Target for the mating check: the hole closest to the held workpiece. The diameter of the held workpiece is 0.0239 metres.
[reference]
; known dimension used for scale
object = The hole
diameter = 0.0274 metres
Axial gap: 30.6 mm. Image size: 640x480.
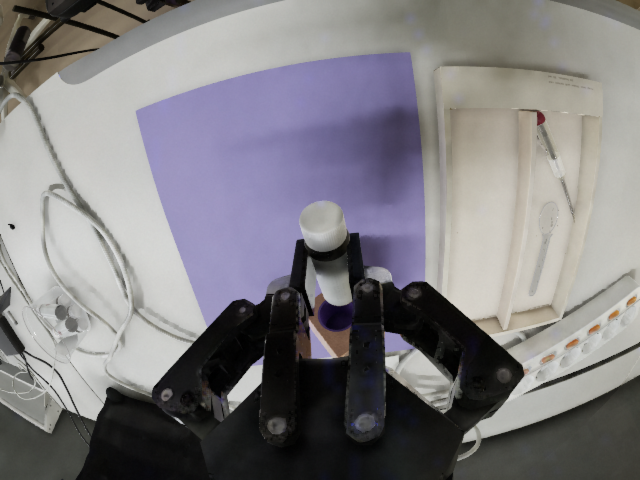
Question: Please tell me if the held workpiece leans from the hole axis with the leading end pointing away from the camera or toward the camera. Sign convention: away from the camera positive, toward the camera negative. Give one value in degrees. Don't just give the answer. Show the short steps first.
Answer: Leading end at (340, 291)
50 mm back along its center line: (329, 249)
If it were straight, that would be at (329, 246)
The difference has a component of 3.7 px toward the camera
At about 1.45 px/mm, that's 3.7 / 1.45 = 2.6 mm
Its tail end leans asin(2.6 / 50) = 3° that way, so its leading end points away from the camera
=> 3
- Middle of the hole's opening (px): (337, 313)
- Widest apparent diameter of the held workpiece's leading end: 34 px
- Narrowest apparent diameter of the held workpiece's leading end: 30 px
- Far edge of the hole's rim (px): (333, 298)
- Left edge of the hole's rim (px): (319, 317)
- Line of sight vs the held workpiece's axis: 27°
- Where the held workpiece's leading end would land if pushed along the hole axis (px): (345, 310)
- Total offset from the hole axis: 6.1 mm
